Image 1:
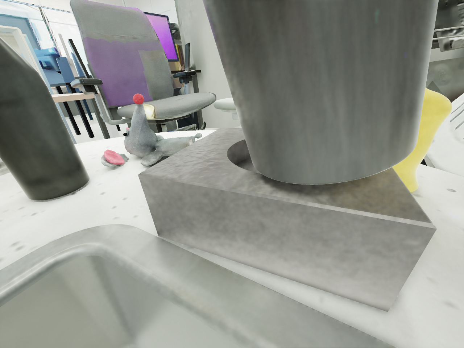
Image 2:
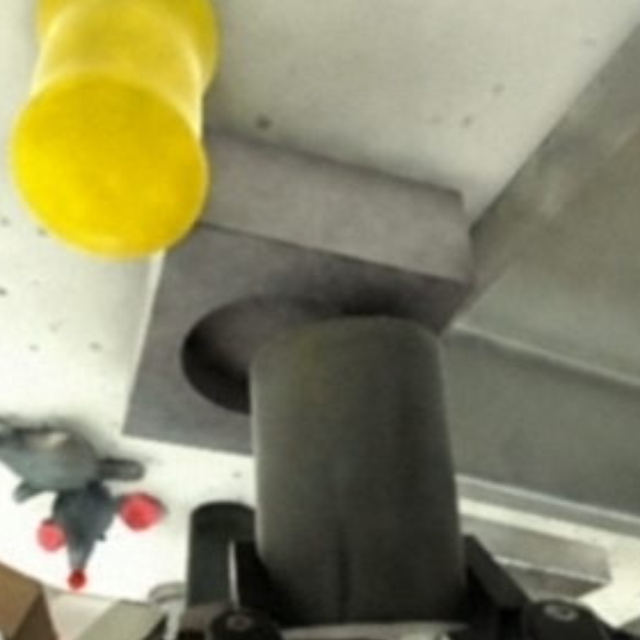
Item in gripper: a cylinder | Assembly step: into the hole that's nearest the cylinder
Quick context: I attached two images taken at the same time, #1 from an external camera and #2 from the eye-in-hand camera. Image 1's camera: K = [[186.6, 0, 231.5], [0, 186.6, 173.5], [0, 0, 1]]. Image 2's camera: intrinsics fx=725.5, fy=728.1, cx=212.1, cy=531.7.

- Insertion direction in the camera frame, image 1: [0.06, 0.89, 0.46]

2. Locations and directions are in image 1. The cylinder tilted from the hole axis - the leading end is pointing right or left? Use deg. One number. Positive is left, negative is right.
-13

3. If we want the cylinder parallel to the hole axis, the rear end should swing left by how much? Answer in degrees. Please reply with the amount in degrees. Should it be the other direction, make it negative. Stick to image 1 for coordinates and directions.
-13
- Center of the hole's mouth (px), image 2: (272, 362)
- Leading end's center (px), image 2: (344, 362)
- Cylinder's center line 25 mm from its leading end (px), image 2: (352, 466)

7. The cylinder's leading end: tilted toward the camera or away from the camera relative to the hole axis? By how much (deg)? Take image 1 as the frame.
Away, 6 deg

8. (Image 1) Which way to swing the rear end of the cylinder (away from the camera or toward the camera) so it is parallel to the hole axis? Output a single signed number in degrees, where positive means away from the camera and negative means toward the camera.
6
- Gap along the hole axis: 8 mm
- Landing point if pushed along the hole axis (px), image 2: (342, 336)
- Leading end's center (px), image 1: (319, 144)
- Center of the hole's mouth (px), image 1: (282, 149)

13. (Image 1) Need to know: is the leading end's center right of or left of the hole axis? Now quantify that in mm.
Right, 12 mm

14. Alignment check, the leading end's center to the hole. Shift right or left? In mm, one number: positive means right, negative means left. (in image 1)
-12
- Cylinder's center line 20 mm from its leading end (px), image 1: (312, 75)
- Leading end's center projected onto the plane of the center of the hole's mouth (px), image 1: (316, 166)

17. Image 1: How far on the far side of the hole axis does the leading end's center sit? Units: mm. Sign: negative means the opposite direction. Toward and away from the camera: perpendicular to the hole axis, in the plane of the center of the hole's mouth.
-14

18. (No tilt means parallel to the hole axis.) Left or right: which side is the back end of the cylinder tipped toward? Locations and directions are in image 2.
Right
